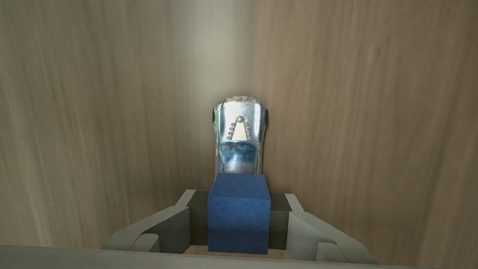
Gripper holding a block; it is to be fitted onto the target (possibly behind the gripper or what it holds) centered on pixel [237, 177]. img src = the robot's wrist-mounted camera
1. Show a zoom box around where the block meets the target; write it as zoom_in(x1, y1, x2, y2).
zoom_in(180, 140, 290, 250)
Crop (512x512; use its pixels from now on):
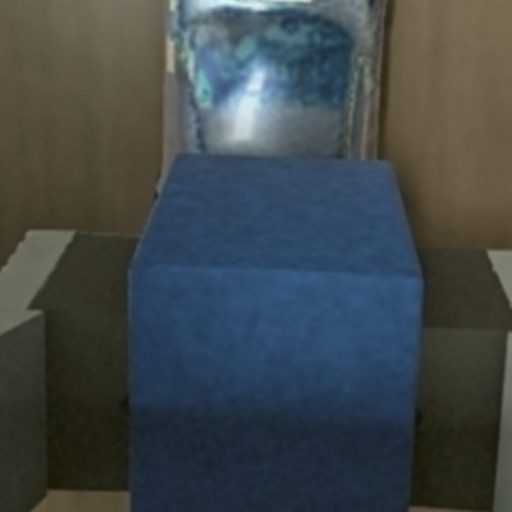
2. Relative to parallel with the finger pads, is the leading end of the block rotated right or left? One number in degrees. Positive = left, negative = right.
0
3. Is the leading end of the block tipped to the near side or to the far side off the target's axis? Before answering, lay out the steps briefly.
If it were straight, the block would be seen about 31° from end-on
It's seen about 29° from end-on
Its rear end leans 31 - 29 = 2° to the near side, so its leading end points to the far side
Answer: far side
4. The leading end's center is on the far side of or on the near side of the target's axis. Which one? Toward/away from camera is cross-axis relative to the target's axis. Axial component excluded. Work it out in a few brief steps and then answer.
Leading end at (279, 256), target at (267, 174)
Gap along the axis ≈ 8.5 mm
Pushed straight on, it lands at (281, 219)
Its miss has a component of 43.9 px to the far side
Scale that way ≈ 7.29 px/mm
Offset = 43.9 / 7.29 = 6.0 mm
Answer: far side
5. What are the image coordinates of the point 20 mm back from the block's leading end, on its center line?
(273, 368)
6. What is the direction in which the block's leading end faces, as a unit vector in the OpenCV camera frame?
[0.03, -0.17, 0.98]
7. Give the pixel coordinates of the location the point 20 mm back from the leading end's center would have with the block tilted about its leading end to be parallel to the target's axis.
(271, 374)
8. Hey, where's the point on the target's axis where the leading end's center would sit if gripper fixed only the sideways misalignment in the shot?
(263, 207)
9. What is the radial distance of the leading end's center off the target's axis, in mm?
6.4 mm
